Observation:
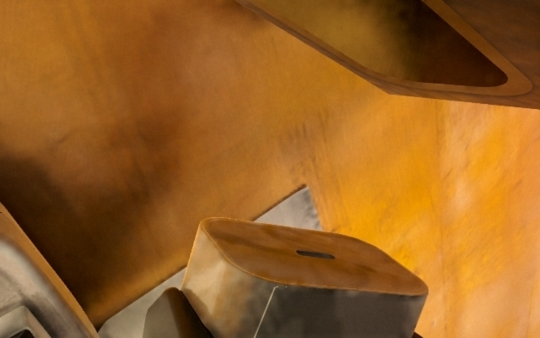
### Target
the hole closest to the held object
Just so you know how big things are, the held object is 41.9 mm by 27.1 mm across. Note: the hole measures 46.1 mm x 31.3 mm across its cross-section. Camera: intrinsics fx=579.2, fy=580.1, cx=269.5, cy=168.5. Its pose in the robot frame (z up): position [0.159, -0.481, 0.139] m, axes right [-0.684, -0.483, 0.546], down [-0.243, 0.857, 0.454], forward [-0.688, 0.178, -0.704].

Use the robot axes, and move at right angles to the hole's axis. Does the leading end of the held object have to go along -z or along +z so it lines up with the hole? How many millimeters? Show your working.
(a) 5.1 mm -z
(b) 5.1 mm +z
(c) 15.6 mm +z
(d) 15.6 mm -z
Move right ≈ 0.2 mm, along [-0.64, -0.23, 0.73]
Move to the far side ≈ -8.1 mm, along [-0.77, 0.19, -0.61]
z: 0.2 × 0.73 + -8.1 × -0.61 = 5.1 mm
=> b
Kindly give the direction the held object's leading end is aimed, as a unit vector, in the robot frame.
[0.17, -0.98, -0.13]
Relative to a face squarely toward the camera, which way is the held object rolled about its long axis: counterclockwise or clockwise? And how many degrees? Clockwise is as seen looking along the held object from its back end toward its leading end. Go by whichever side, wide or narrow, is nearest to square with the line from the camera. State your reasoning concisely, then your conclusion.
Across its leading end, its midline runs from [211, 242] to [402, 264]
Square to the camera, that would run from [209, 217] to [427, 293]
So it's rolled about 36° clockwise
=> clockwise, 36 deg
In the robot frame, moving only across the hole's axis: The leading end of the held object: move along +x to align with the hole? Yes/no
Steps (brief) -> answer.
Move right ≈ 0.2 mm, along [-0.64, -0.23, 0.73]
Move to the far side ≈ -8.1 mm, along [-0.77, 0.19, -0.61]
x: 0.2 × -0.64 + -8.1 × -0.77 = 6.1 mm
=> yes
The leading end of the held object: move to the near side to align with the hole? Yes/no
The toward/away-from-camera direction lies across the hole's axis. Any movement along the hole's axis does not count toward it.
yes
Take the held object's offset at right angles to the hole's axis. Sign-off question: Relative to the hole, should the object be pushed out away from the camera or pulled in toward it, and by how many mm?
In toward the camera, 8.1 mm
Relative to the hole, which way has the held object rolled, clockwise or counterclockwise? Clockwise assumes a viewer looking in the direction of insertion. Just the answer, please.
counterclockwise
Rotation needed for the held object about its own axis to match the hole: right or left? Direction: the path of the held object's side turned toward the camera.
right
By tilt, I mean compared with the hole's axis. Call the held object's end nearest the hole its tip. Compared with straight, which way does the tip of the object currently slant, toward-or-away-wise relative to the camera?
Toward the camera
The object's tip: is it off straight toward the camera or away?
Toward, by 14°.
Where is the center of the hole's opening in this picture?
[383, 38]
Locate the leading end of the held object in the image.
[316, 254]
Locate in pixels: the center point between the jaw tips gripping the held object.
[262, 304]
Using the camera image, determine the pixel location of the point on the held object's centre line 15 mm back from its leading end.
[291, 327]
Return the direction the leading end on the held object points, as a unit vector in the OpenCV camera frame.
[0.29, -0.94, -0.20]
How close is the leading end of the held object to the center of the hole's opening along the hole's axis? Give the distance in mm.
39.3 mm
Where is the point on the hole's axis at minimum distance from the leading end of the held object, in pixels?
[315, 258]
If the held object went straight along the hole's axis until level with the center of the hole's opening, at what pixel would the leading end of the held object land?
[378, 51]
